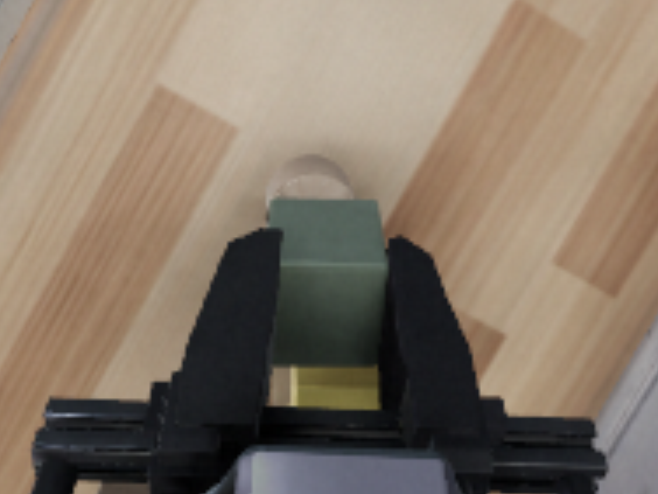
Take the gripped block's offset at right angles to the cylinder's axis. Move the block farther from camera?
Yes

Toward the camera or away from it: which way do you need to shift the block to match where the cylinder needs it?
Away

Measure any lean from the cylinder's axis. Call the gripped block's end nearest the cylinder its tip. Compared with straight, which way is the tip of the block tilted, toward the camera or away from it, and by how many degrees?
Toward the camera, 15°

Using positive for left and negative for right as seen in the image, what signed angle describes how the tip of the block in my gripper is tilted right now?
-6°
